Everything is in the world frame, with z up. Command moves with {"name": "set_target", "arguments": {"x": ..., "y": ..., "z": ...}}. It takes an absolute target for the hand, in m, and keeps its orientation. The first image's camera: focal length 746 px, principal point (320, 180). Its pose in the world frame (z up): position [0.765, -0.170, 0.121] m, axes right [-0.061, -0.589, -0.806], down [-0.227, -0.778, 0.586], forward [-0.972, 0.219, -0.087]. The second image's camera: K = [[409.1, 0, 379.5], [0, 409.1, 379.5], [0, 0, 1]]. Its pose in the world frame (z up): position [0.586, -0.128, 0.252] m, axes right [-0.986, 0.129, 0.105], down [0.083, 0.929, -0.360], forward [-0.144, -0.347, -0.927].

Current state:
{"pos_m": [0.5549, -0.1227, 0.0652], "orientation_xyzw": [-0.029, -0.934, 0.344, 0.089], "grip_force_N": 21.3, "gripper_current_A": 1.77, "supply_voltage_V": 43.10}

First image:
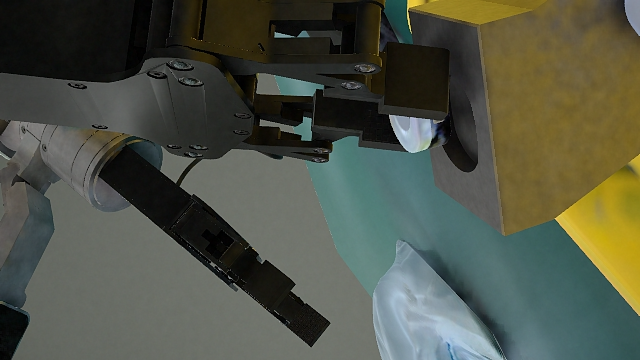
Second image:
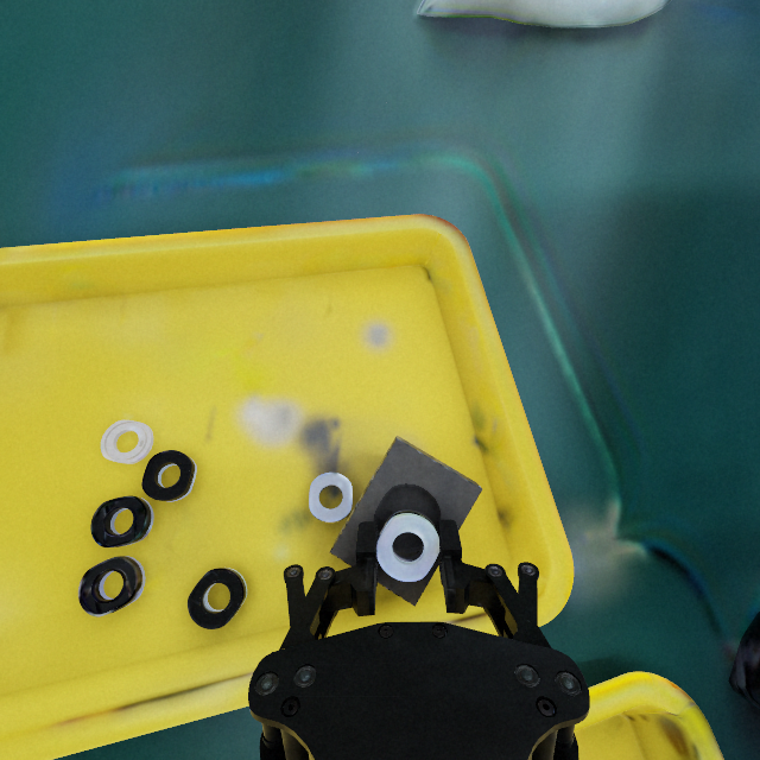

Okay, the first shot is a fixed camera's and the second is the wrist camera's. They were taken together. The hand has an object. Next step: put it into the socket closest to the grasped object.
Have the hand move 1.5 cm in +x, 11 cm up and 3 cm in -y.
{"name": "set_target", "arguments": {"x": 0.5699, "y": -0.1527, "z": 0.1752}}
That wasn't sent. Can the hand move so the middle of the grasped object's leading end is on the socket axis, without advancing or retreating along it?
{"name": "set_target", "arguments": {"x": 0.5542, "y": -0.1308, "z": 0.0678}}
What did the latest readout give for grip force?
21.3 N
